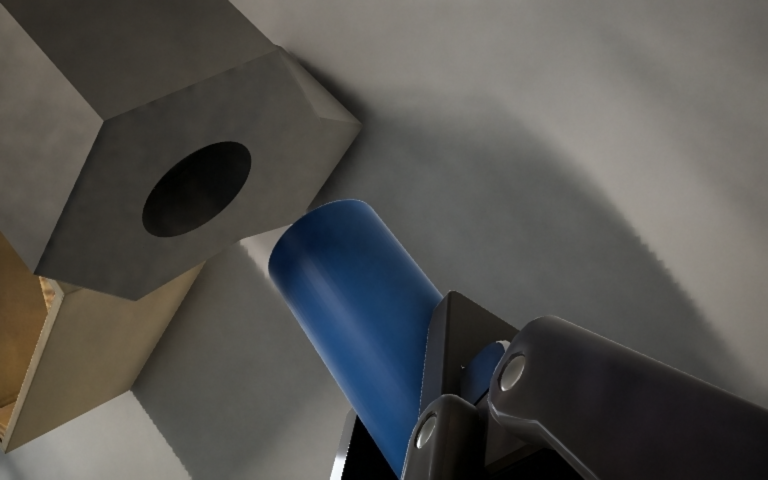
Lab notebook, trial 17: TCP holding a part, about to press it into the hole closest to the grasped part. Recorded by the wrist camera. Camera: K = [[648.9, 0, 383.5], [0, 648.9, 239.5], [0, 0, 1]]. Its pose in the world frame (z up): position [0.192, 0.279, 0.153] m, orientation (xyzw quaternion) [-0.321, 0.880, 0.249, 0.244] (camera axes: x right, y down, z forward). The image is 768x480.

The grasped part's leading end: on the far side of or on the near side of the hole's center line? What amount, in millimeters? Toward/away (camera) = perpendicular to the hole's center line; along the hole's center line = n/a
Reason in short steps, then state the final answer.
Leading end at (321, 242), hole at (199, 191)
Gap along the axis ≈ 29.5 mm
Pushed straight in, it lands at (244, 160)
Its miss has a component of 6.4 px to the far side
Scale that way ≈ 2.06 px/mm
Offset = 6.4 / 2.06 = 3.1 mm
Answer: Far side, 3.1 mm

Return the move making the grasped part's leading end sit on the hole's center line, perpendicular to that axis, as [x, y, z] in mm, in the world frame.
[0.0, 6.9, 11.4]

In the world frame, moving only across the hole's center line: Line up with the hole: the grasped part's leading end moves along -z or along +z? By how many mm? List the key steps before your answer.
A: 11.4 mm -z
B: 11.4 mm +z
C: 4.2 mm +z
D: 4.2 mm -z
Move right ≈ -12.9 mm, along [0.00, -0.71, -0.71]
Move to the far side ≈ -3.1 mm, along [0.00, 0.71, -0.71]
z: -12.9 × -0.71 + -3.1 × -0.71 = 11.4 mm
Answer: B

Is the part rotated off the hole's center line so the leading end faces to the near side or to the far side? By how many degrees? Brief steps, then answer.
If it were straight, the part would be seen about 71° from end-on
It's seen about 58° from end-on
Its back end leans 71 - 58 = 13° to the near side, so its leading end points to the far side
Answer: Far side, 13 degrees

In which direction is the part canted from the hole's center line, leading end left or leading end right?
Right

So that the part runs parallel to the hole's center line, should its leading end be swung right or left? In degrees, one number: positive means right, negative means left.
-7

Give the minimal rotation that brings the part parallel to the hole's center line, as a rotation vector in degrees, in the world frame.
[0, -14, -4]

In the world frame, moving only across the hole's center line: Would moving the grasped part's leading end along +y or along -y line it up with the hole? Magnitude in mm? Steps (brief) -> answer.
Move right ≈ -12.9 mm, along [0.00, -0.71, -0.71]
Move to the far side ≈ -3.1 mm, along [0.00, 0.71, -0.71]
y: -12.9 × -0.71 + -3.1 × 0.71 = 7.0 mm
Answer: +y, 7.0 mm

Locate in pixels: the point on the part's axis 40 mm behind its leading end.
(418, 377)

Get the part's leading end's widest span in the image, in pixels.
123 px

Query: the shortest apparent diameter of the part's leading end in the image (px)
65 px

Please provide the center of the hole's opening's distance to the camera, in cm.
16.3 cm

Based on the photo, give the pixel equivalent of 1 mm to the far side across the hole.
2.1

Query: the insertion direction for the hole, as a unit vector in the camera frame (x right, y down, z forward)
[-0.67, -0.69, 0.27]

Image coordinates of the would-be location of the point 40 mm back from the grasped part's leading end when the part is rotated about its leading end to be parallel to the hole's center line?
(440, 368)
